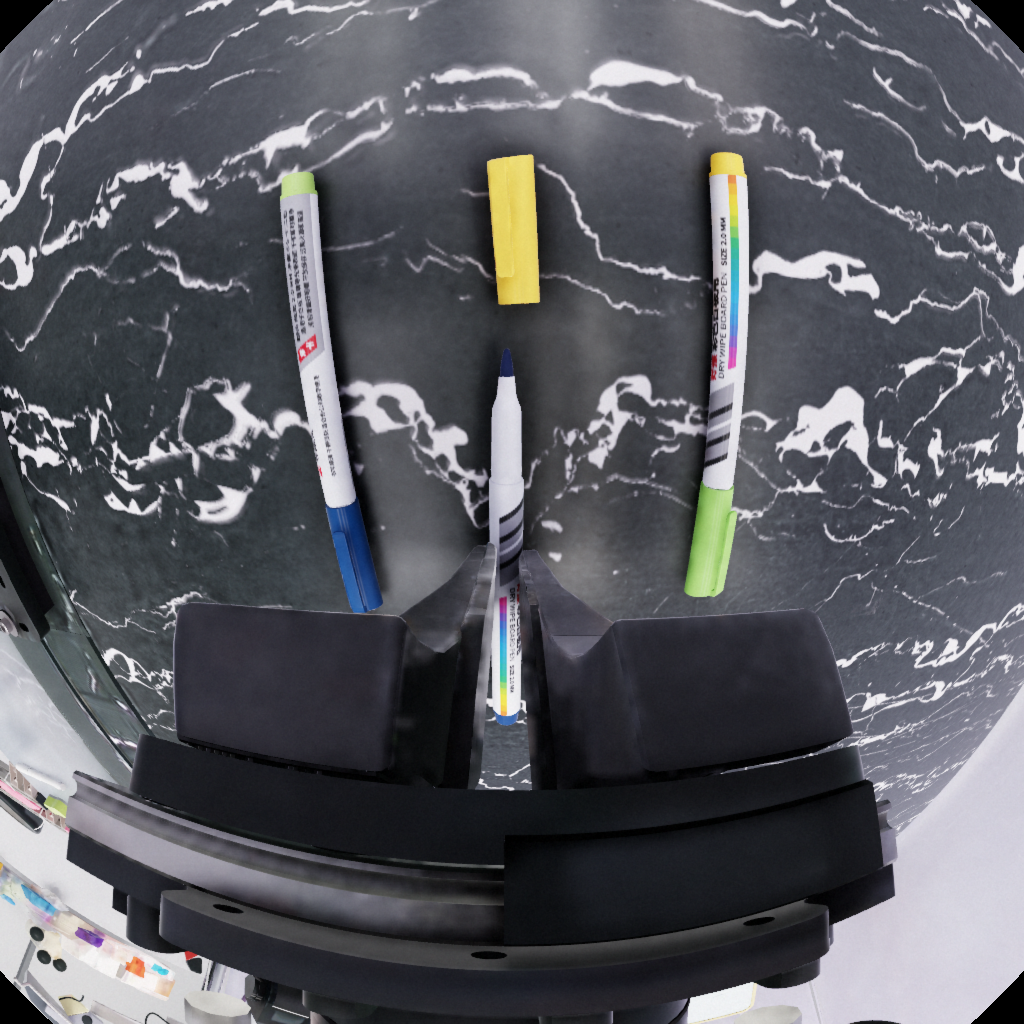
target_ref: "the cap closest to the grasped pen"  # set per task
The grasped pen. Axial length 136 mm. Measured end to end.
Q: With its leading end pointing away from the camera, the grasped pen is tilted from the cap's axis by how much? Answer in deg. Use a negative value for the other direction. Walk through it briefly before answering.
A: Leading end at (506, 348)
50 mm back along its center line: (506, 520)
If it were straight, that would be at (517, 517)
The difference has a component of 3.6 px nearer to the camera
At about 1.56 px/mm, that's 3.6 / 1.56 = 2.3 mm
Its tail end leans asin(2.3 / 50) = 3° that way, so its leading end points further from the camera
Final answer: 3
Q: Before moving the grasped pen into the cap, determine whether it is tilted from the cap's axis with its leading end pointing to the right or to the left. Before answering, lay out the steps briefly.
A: Leading end at (506, 348)
50 mm back along its center line: (506, 520)
If it were straight, that would be at (517, 517)
The difference has a component of 11.0 px to the left
At about 3.36 px/mm, that's 11.0 / 3.36 = 3.3 mm
Its tail end leans asin(3.3 / 50) = 4° that way, so its leading end points to the right
Final answer: Right
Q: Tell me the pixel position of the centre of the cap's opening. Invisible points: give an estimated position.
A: (519, 303)
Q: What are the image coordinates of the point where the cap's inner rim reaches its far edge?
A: (518, 302)
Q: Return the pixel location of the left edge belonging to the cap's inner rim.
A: (501, 304)
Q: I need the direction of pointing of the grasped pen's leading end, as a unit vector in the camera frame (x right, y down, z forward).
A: [0.01, -0.91, -0.41]
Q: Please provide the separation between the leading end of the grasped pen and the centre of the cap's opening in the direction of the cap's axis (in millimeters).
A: 11.8 mm
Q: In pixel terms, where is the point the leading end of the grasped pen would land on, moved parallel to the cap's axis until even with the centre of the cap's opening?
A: (503, 304)
